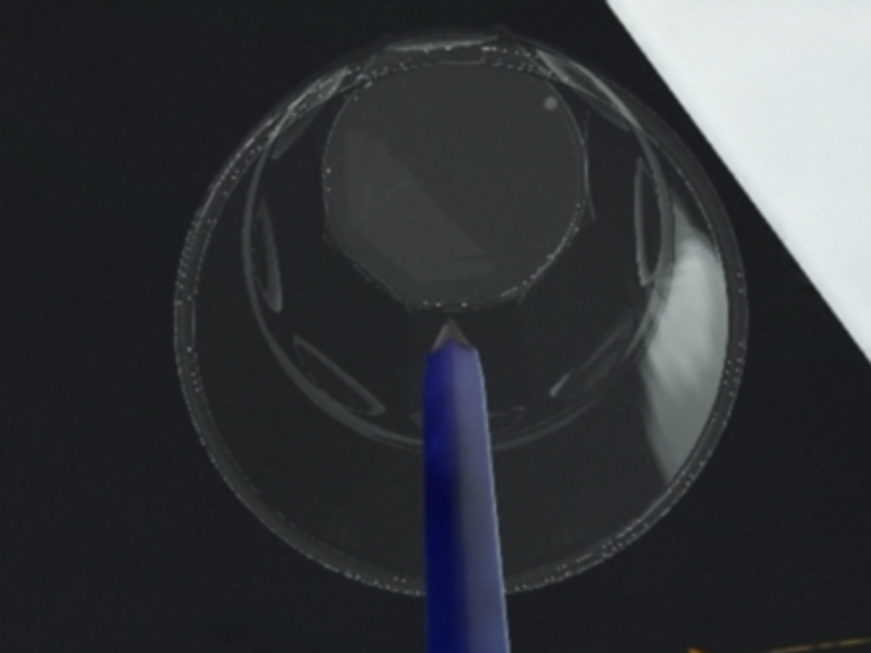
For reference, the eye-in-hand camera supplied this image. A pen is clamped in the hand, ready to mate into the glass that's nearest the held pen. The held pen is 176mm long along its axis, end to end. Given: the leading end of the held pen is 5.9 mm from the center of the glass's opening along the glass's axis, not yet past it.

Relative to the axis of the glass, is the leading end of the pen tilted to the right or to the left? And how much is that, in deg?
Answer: Left, 0.7 degrees

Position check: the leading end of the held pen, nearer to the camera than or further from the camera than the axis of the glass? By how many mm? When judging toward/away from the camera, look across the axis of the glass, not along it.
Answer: Nearer, 5.0 mm

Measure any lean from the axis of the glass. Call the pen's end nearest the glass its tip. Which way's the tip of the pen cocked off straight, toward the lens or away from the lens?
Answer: Toward

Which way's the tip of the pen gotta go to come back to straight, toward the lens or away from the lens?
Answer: Away
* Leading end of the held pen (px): [450, 319]
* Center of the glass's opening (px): [459, 343]
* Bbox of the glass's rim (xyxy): [193, 62, 729, 584]
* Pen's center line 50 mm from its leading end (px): [459, 497]
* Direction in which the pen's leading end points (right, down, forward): [0.00, -0.51, 0.86]
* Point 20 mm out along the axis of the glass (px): [461, 390]
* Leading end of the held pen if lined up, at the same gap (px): [460, 356]
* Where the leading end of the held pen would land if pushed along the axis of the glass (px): [449, 307]
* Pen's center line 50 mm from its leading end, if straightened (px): [452, 455]
